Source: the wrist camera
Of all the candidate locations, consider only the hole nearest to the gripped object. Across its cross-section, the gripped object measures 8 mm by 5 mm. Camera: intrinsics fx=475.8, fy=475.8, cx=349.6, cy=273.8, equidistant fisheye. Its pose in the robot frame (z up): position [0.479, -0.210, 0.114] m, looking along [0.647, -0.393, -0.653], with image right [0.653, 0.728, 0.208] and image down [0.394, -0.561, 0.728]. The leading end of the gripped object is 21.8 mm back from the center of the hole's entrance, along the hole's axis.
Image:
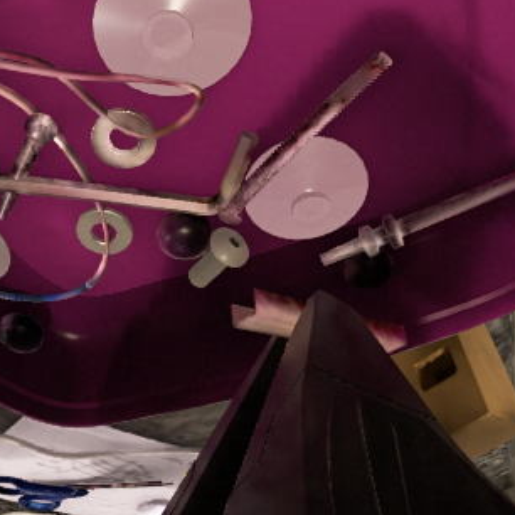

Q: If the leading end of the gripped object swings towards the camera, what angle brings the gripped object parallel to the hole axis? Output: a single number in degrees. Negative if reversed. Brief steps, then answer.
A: Leading end at (393, 341)
30 mm back along its center line: (305, 322)
If it were straight, that would be at (310, 298)
The difference has a component of 5.4 px nearer to the camera
At about 2.92 px/mm, that's 5.4 / 2.92 = 1.8 mm
Its back end leans asin(1.8 / 30) = 3° that way, so its leading end points further from the camera
Final answer: 3

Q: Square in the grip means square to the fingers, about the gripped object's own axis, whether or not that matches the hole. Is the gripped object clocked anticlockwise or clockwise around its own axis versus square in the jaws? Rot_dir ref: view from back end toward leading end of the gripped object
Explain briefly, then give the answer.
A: Across its leading end, its midline runs from (391, 332) to (395, 350)
Square in the fingers, that would run from (389, 333) to (397, 349)
So it's rolled about 14° clockwise
Final answer: clockwise

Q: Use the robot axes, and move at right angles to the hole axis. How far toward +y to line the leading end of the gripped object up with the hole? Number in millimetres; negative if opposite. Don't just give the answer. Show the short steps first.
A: Move toward the bottom of the picture ≈ 1.8 mm, along [0.00, -0.79, 0.62]
Move further from the camera ≈ -0.1 mm, along [0.00, -0.62, -0.79]
y: 1.8 × -0.79 + -0.1 × -0.62 = -1.4 mm
Final answer: -1.4

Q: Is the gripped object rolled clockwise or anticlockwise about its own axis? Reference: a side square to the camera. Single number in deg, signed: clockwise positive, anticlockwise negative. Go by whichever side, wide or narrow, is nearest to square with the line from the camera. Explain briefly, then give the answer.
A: Across its leading end, its midline runs from (391, 332) to (395, 350)
Square to the camera, that would run from (395, 331) to (391, 350)
So it's rolled about 30° anticlockwise
Final answer: -30

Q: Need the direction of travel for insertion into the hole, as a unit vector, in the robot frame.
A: [1.00, 0.00, 0.00]

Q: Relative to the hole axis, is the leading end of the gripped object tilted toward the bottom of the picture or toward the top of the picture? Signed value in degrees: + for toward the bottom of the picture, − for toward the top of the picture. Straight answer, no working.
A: -9

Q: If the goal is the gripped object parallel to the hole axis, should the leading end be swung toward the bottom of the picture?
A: yes

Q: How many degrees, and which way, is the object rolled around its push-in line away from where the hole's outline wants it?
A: 11° clockwise.

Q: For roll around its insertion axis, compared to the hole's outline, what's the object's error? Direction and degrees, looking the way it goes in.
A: Clockwise 11°

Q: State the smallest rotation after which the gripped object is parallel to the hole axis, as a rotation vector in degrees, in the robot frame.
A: [0, -9, -5]

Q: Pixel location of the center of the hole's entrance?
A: (435, 368)

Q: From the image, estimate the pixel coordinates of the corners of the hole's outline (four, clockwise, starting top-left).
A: (413, 365), (447, 344), (458, 371), (422, 393)

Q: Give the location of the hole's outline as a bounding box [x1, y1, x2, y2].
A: [413, 344, 458, 393]

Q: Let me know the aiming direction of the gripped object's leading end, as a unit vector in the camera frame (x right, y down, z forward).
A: [0.68, 0.23, 0.70]

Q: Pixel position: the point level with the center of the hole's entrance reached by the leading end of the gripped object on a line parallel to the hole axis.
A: (437, 363)

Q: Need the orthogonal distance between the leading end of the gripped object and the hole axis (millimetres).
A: 1.8 mm
